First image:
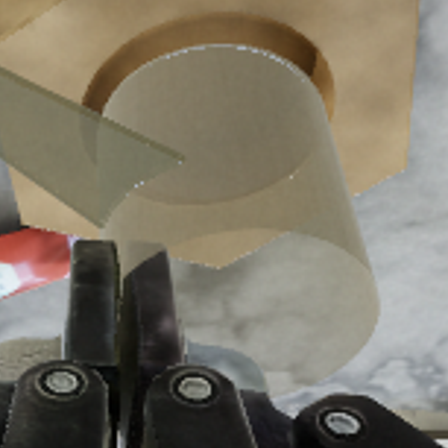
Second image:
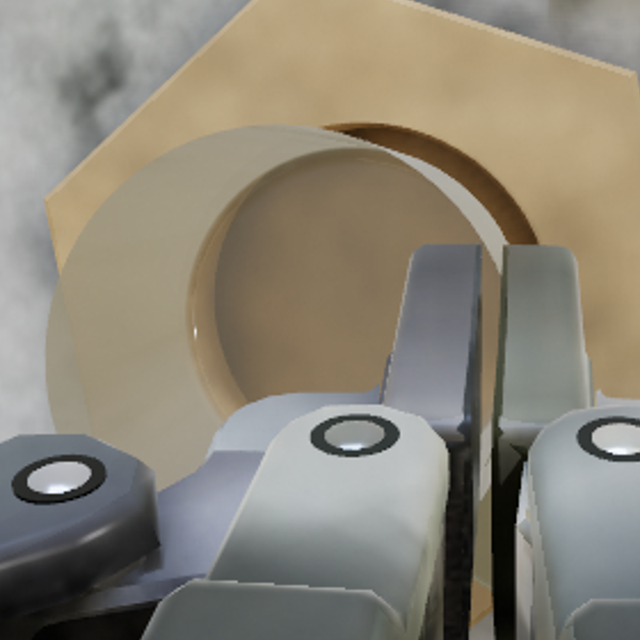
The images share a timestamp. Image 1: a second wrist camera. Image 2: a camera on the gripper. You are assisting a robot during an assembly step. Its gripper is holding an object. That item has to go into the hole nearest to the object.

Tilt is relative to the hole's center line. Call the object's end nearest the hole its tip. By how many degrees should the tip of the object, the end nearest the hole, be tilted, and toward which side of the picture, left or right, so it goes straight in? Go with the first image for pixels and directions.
3° to the left
